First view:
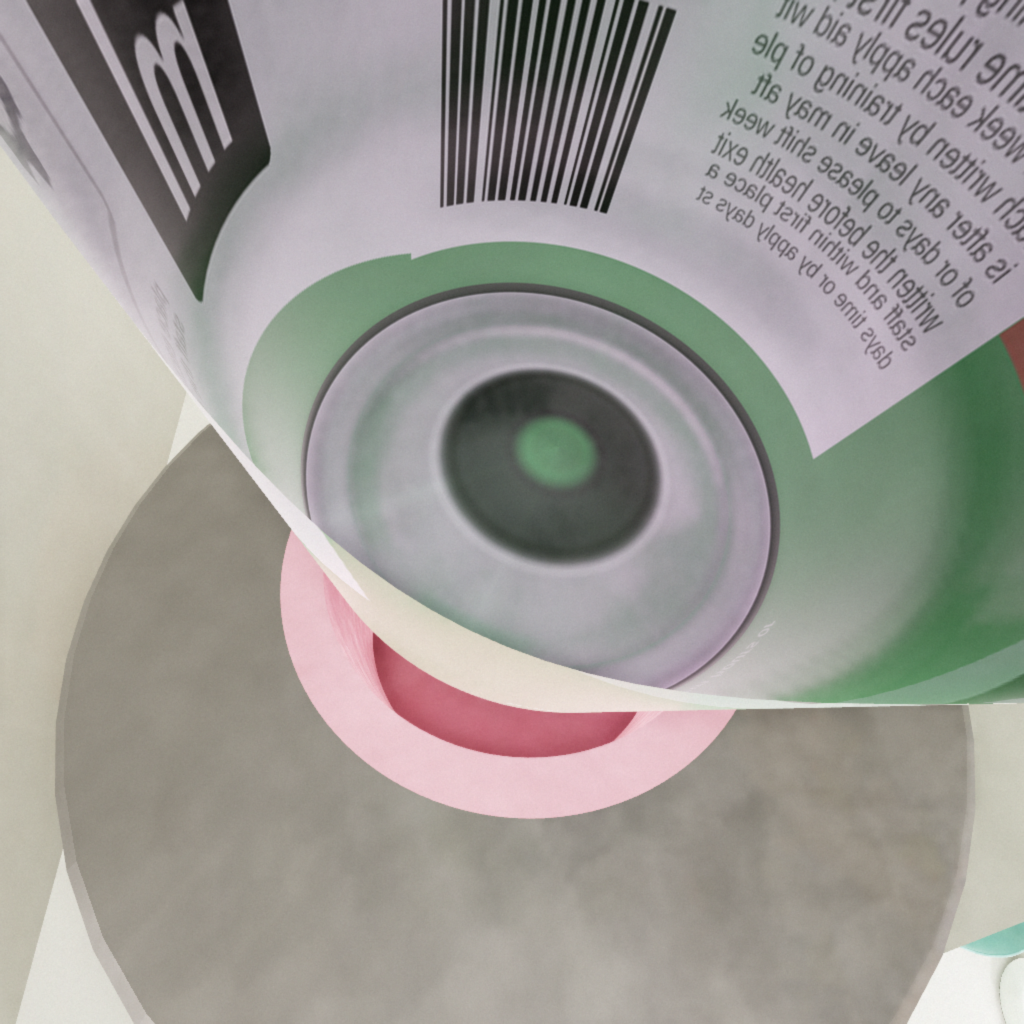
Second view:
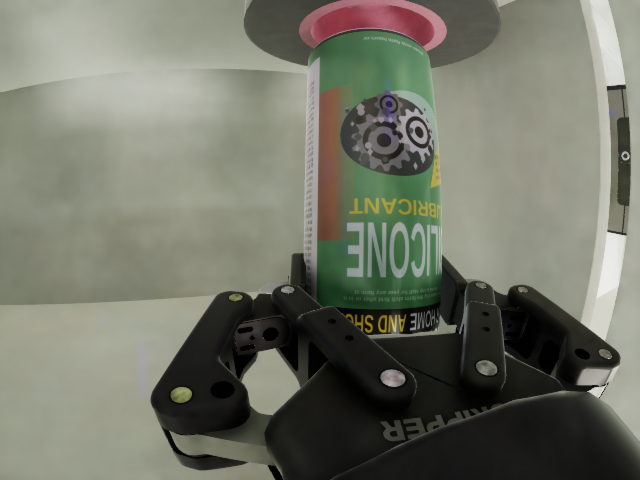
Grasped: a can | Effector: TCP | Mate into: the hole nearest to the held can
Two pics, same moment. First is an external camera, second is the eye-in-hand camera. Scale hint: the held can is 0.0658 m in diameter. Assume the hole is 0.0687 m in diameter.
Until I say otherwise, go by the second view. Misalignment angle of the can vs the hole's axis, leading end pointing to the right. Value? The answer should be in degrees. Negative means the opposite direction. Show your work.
Leading end at [368, 61]
50 mm back along its center line: [372, 145]
If it were straight, that would be at [369, 149]
The difference has a component of 2.2 px to the right
At about 1.94 px/mm, that's 2.2 / 1.94 = 1.1 mm
Its rear end leans asin(1.1 / 50) = 1° that way, so its leading end points to the left
Answer: -1
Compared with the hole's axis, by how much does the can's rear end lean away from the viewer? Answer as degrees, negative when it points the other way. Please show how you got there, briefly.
If it were straight, the can would be seen about 69° from end-on
It's seen about 57° from end-on
Its rear end leans 69 - 57 = 12° toward the viewer, so its leading end points away from the viewer
Answer: -12
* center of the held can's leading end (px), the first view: [550, 465]
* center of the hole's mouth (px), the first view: [525, 536]
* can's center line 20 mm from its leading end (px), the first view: [594, 369]
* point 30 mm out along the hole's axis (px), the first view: [539, 407]
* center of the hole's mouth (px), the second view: [373, 34]
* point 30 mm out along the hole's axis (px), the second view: [374, 82]
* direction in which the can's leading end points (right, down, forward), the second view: [0.01, -1.00, 0.03]
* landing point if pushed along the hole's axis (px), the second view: [367, 33]
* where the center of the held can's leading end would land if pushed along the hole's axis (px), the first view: [539, 530]
